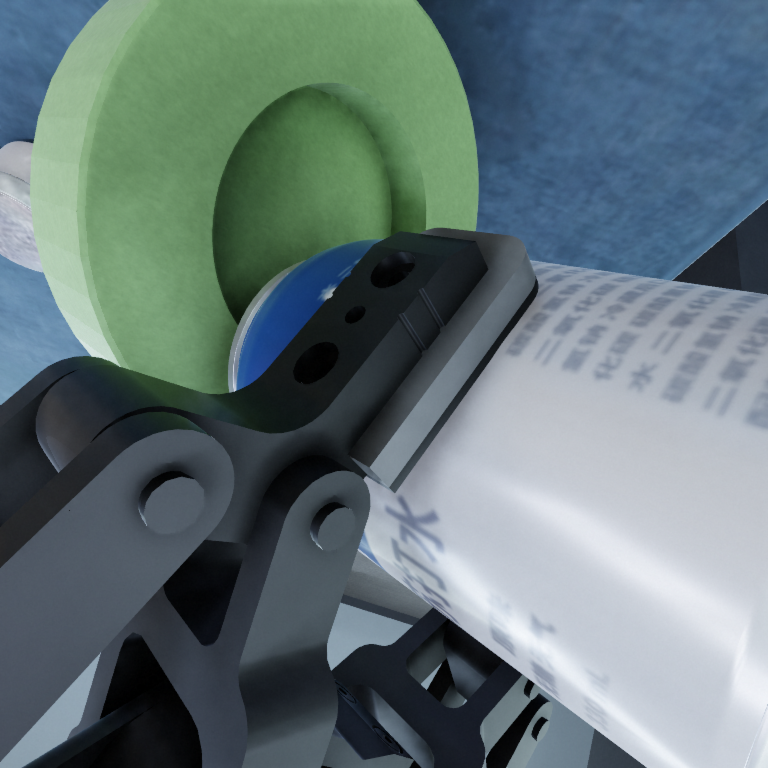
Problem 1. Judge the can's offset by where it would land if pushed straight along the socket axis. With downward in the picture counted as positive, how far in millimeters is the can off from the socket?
+31.0 mm
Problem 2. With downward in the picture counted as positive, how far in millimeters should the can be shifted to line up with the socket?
-31.0 mm
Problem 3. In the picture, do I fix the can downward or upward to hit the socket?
Fix it upward in the picture.
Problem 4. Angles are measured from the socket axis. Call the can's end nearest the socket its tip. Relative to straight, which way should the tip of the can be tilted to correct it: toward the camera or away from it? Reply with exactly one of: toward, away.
toward
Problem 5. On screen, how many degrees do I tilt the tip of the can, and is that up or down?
1.7°, up
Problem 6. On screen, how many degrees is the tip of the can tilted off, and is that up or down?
1.7°, down
